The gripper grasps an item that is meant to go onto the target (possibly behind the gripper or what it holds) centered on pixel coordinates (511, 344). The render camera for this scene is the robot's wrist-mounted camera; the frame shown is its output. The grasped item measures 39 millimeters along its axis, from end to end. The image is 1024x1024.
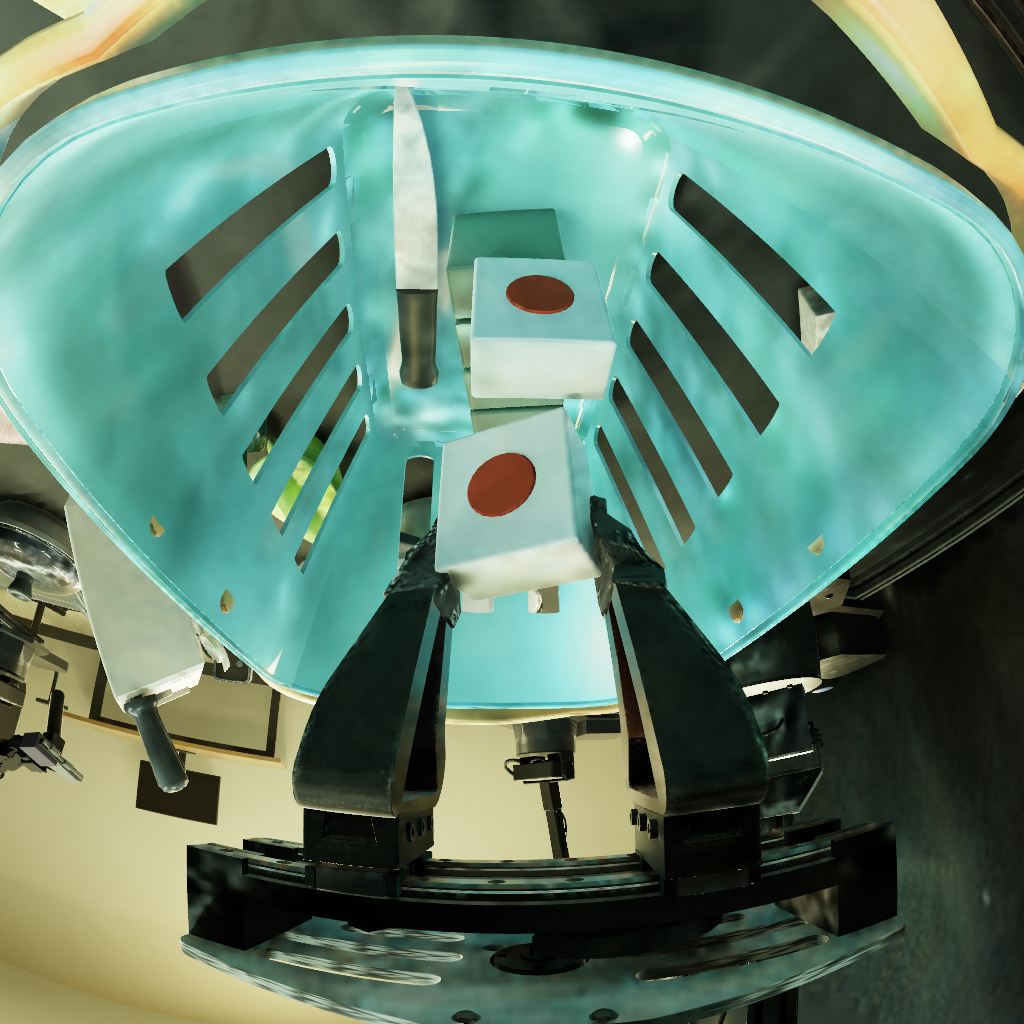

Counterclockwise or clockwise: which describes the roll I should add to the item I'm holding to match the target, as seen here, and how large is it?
Clockwise, 20°.
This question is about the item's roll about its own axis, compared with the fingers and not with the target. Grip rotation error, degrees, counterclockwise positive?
+19°
